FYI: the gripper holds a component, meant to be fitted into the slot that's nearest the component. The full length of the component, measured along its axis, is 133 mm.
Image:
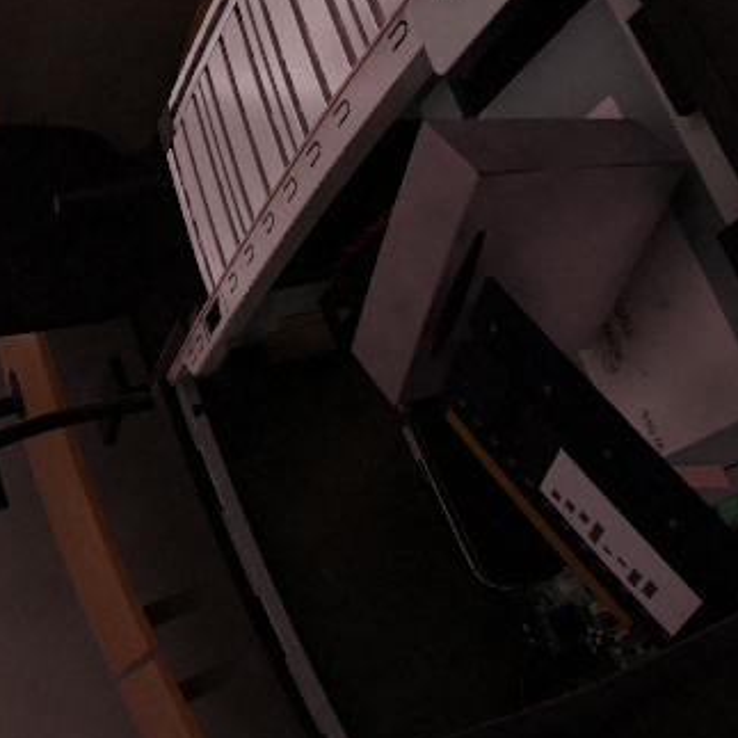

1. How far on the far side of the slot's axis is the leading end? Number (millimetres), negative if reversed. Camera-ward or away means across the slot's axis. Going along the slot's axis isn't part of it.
-4.8

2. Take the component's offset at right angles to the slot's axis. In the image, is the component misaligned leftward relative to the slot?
Yes

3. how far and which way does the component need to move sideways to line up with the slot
4.6 mm right
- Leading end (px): (461, 344)
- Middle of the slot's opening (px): (455, 299)
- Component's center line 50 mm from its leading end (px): (652, 558)
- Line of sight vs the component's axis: 59.6°
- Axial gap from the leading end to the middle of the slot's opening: 10.9 mm
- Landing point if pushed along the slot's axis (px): (427, 305)
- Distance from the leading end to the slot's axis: 6.6 mm
